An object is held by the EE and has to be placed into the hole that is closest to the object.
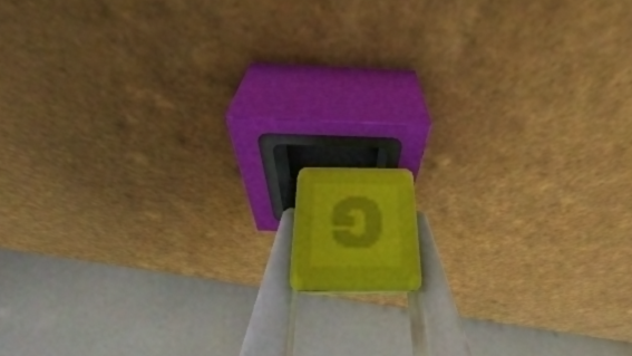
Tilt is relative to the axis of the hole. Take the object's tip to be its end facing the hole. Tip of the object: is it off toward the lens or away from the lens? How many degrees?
Toward the lens, 22°
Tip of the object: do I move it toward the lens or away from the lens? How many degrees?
Away from the lens, 22°
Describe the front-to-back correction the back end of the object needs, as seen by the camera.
Leaning toward the camera
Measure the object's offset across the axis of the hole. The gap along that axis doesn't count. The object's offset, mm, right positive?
8.9 mm
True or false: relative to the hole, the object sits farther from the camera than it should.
False
